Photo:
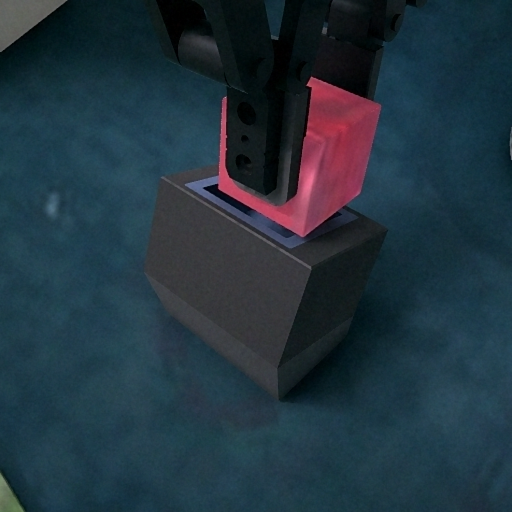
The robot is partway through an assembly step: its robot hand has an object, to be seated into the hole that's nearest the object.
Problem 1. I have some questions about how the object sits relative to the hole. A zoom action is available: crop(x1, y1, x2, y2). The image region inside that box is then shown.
crop(170, 170, 420, 420)
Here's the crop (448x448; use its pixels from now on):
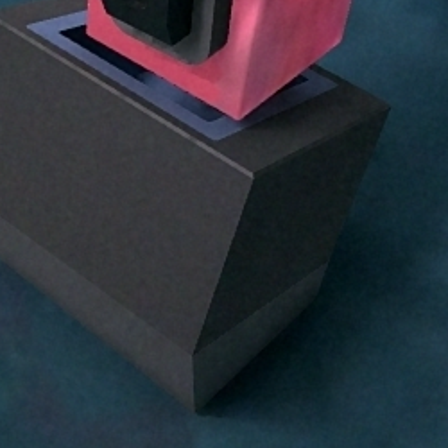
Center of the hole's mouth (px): (186, 56)
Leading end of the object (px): (215, 38)
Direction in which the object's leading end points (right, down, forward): [-0.08, 0.74, 0.66]
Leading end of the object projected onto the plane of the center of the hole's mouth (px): (206, 67)

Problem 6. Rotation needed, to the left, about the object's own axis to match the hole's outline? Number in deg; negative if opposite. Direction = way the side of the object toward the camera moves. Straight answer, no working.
1

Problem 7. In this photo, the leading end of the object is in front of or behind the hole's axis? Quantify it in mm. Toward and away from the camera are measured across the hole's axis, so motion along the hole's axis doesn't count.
2.2 mm in front

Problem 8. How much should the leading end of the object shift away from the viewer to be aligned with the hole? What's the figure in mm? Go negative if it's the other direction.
2.2

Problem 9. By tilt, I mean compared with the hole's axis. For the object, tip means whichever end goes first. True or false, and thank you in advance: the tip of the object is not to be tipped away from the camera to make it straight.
True

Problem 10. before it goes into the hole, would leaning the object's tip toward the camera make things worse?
no

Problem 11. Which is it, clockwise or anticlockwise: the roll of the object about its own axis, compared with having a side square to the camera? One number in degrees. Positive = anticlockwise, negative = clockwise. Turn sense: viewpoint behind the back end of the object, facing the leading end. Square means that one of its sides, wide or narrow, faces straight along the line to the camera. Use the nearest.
-32
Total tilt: 15°
